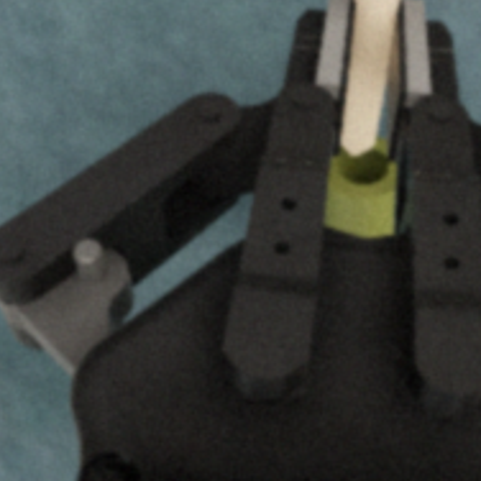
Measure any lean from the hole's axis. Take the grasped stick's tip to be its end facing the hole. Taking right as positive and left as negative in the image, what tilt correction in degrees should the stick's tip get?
4°
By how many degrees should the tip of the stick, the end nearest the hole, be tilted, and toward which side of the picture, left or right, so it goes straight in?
4° to the right
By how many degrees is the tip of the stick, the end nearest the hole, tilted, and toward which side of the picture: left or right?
4° to the left
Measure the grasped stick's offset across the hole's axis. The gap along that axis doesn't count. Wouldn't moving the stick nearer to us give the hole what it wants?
Yes
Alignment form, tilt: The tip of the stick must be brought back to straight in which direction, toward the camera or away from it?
The tip must be brought back 7° toward the camera.
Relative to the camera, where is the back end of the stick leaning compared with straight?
Toward the camera
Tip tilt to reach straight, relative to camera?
7° toward the camera.
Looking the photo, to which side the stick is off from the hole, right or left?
Left
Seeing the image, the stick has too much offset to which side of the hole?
The left
